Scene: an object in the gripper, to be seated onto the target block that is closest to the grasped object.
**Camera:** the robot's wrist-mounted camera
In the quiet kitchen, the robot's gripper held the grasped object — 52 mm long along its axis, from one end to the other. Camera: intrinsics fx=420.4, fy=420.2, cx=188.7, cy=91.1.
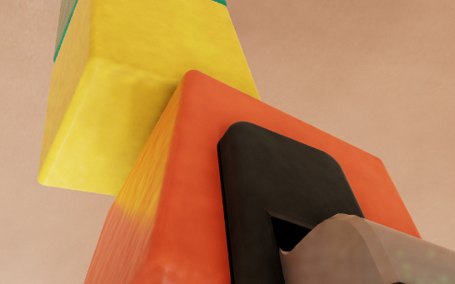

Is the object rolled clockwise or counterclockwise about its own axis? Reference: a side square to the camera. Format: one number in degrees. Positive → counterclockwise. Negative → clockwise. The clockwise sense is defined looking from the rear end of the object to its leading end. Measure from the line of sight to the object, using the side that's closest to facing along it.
-31

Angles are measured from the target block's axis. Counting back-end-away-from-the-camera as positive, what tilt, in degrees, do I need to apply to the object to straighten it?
17 degrees

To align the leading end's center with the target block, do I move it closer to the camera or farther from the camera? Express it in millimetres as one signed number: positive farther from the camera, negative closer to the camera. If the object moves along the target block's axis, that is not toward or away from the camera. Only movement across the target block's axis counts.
0

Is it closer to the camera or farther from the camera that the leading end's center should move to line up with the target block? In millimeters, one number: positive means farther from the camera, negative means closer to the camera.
0

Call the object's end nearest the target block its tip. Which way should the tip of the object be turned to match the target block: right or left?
Left

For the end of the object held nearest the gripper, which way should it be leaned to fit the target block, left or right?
right

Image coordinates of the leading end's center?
[235, 185]

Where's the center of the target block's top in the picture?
[147, 150]

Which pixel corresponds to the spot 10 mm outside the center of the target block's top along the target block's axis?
[149, 181]

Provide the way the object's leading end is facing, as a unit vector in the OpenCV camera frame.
[0.08, -0.48, 0.87]

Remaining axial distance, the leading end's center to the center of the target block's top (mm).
16 mm

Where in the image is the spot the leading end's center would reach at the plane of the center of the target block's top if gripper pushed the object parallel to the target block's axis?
[222, 136]
